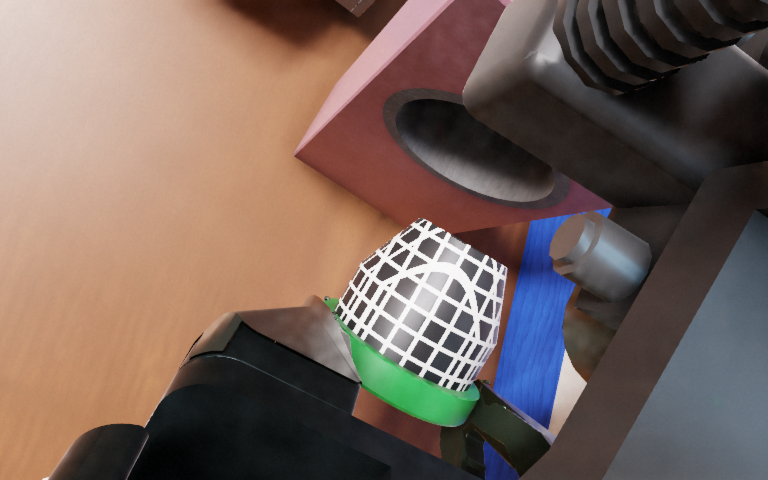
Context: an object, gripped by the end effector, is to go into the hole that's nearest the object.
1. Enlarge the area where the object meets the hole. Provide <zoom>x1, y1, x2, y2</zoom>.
<zoom>368, 20, 768, 420</zoom>
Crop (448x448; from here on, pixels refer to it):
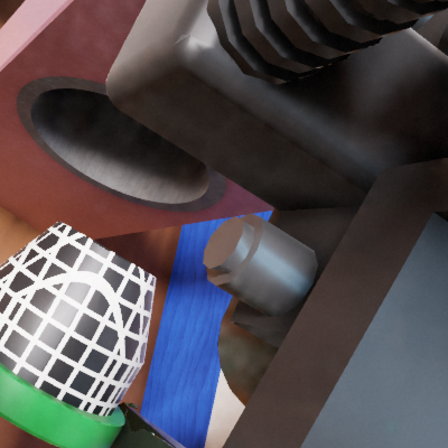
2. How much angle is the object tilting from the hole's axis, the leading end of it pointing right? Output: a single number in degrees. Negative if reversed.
4
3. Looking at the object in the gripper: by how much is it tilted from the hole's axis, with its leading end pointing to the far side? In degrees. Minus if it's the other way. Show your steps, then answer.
If it were straight, the object would be seen about 73° from end-on
It's seen about 90° from end-on
Its tail end leans 90 - 73 = 17° to the far side, so its leading end points to the near side
=> -17
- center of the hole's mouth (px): (116, 150)
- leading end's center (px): (107, 248)
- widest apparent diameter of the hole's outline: 194 px
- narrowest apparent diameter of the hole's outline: 84 px
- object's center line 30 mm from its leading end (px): (38, 364)
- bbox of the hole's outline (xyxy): [31, 88, 208, 203]
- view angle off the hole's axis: 65°
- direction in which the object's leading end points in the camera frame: [0.51, -0.86, -0.06]
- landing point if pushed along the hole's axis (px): (149, 165)
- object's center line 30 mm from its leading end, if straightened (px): (45, 371)
